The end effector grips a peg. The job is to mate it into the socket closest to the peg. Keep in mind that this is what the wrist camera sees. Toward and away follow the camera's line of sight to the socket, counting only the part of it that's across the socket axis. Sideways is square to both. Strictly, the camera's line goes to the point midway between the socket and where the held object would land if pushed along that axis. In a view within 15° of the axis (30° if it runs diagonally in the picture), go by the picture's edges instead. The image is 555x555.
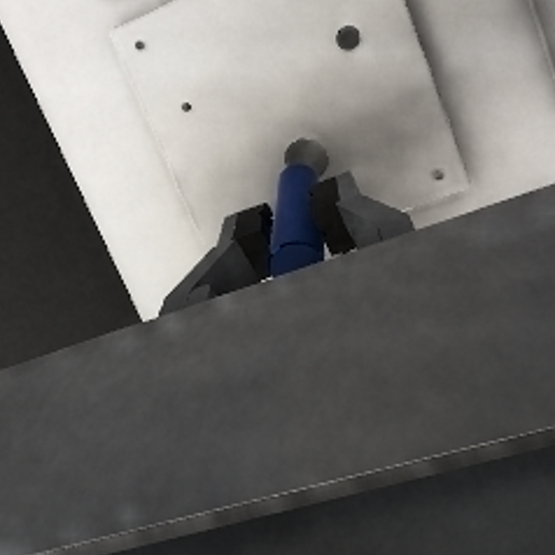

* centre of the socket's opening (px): (306, 160)
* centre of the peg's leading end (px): (298, 182)
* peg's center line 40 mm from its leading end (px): (297, 245)
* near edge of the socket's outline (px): (315, 140)
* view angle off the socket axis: 13°
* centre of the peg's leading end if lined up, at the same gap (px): (305, 161)
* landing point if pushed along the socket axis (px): (299, 180)
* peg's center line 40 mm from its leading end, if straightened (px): (282, 218)
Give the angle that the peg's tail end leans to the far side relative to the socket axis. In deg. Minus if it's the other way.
9
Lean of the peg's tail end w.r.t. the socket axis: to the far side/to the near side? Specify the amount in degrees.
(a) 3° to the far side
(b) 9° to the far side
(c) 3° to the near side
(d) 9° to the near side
b
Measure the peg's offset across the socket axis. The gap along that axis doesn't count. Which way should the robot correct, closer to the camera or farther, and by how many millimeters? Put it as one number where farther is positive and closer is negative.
-8.6 mm
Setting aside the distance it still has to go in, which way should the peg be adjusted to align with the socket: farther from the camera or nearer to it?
Nearer
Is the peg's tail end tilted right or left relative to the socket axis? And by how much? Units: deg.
right, 11°
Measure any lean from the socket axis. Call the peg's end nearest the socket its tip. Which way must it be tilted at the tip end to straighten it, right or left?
right
